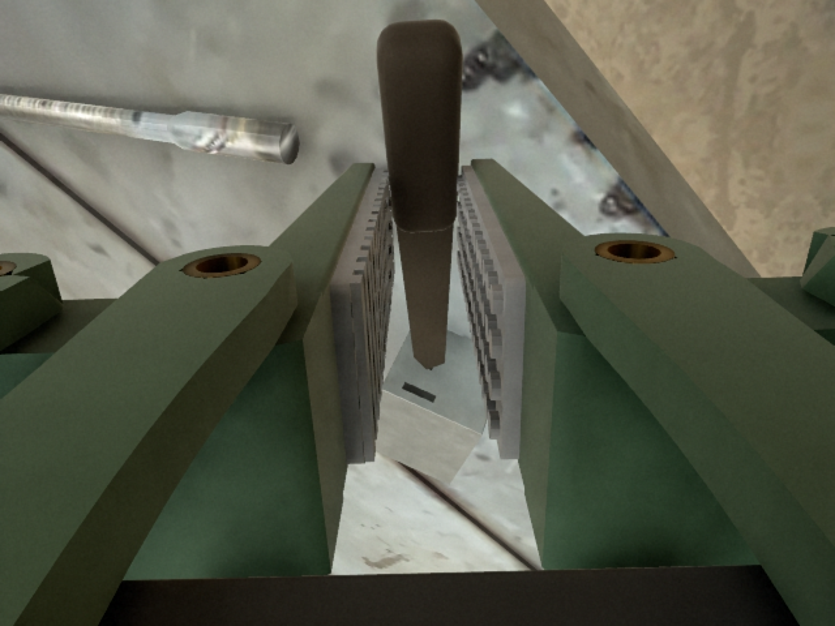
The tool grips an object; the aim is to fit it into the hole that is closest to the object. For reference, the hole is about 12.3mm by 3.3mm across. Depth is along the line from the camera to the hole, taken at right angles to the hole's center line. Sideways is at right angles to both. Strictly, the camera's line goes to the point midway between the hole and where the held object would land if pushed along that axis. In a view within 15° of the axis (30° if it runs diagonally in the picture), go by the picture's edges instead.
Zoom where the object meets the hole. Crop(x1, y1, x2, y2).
crop(350, 270, 520, 440)
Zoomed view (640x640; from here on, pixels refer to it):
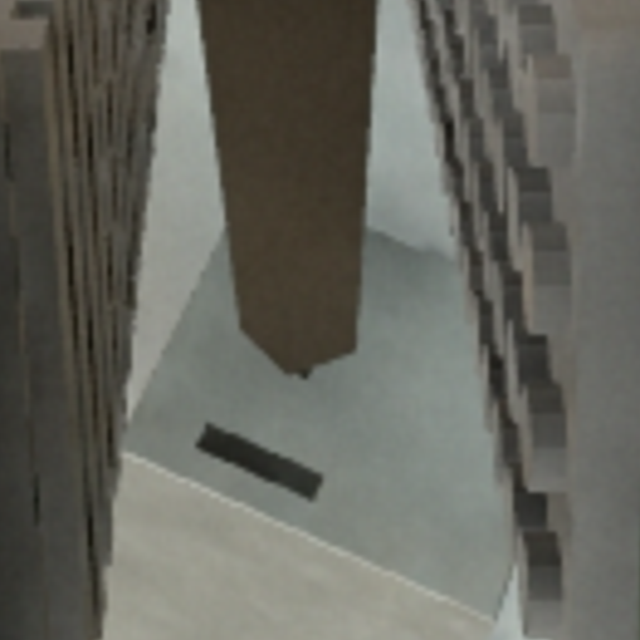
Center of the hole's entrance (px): x=260, y=461
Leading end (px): x=297, y=368
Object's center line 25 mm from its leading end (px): x=292, y=230
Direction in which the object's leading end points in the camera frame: [0.03, 0.51, 0.86]
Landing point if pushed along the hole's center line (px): x=253, y=465
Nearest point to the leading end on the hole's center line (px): x=303, y=363

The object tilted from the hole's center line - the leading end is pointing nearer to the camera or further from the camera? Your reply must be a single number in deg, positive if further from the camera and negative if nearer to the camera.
+15

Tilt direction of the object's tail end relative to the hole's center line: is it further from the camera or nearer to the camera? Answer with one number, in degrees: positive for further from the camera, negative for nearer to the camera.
-15

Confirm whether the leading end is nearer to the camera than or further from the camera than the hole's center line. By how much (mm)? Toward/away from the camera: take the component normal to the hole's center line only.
0.7 mm nearer

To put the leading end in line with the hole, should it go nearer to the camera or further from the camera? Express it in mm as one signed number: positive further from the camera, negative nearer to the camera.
+0.7

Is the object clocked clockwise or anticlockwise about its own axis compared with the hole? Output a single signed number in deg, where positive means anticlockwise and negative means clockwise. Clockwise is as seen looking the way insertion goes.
+25

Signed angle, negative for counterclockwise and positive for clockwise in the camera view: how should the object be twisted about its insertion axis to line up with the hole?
25°

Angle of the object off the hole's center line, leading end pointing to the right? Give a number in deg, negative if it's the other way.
+11

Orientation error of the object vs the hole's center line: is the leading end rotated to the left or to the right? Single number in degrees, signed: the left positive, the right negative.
-11
